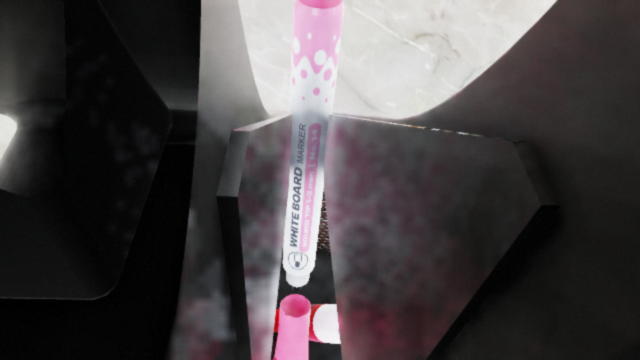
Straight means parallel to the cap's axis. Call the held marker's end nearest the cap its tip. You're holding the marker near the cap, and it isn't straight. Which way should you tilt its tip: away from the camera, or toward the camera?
toward
